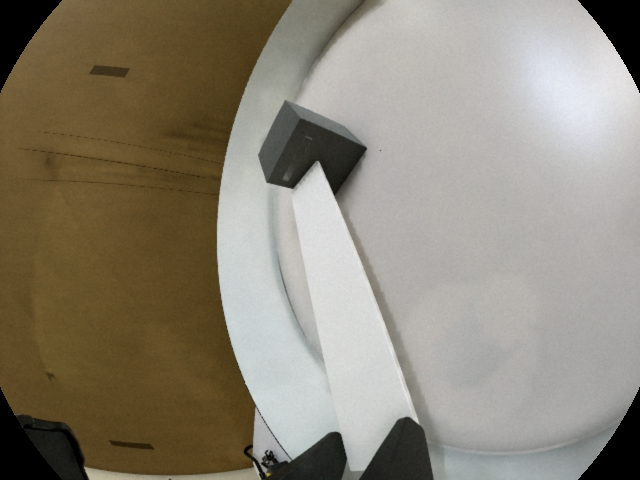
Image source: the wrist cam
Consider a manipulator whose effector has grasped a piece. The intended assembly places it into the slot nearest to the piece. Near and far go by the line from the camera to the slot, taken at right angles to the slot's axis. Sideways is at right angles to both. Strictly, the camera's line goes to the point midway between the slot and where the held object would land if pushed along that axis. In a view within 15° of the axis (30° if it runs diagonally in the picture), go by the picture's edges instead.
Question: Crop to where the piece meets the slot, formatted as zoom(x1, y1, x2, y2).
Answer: zoom(210, 110, 450, 350)
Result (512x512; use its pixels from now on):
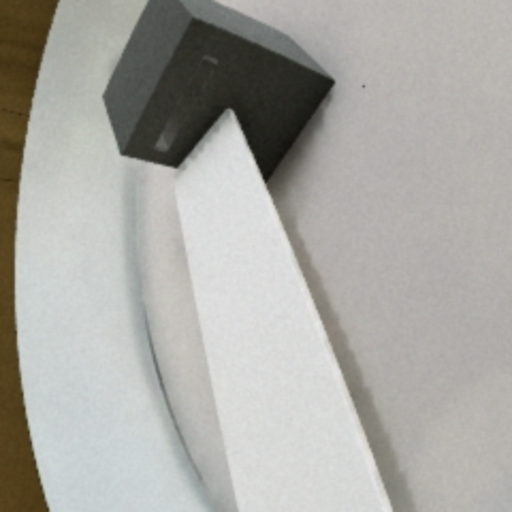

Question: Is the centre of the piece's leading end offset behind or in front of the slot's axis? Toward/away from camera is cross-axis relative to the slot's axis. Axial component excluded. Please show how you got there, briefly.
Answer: Leading end at (201, 143), slot at (184, 105)
Gap along the axis ≈ 1.2 mm
Pushed straight in, it lands at (200, 141)
Its miss has a component of 39.0 px away from the viewer
Scale that way ≈ 1.99 px/mm
Offset = 39.0 / 1.99 = 19.6 mm
Answer: Behind

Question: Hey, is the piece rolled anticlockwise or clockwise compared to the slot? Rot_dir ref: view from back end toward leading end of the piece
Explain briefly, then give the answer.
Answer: Across its leading end, its midline runs from (174, 175) to (230, 109)
Matched to the slot, that would run from (181, 178) to (223, 105)
So it's rolled about 10° clockwise
Answer: Clockwise

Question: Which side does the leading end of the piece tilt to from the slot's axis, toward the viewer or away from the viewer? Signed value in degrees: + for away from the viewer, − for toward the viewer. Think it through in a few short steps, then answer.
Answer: Leading end at (201, 143)
50 mm back along its center line: (222, 216)
If it were straight, that would be at (244, 223)
The difference has a component of 14.8 px toward the viewer
At about 1.98 px/mm, that's 14.8 / 1.98 = 7.5 mm
Its back end leans asin(7.5 / 50) = 9° that way, so its leading end points away from the viewer
Answer: 9

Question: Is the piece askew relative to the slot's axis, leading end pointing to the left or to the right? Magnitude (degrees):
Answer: Right, 6°

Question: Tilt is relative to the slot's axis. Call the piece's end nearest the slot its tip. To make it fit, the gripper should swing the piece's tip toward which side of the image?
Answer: Left

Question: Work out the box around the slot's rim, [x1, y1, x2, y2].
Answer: [155, 58, 216, 149]

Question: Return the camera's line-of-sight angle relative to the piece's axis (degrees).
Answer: 31°

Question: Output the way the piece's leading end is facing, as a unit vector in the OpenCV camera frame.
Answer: [-0.19, -0.69, 0.70]

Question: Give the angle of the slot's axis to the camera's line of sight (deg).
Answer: 34°

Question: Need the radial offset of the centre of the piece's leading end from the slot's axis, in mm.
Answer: 19.7 mm

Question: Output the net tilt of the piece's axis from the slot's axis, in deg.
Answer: 11°
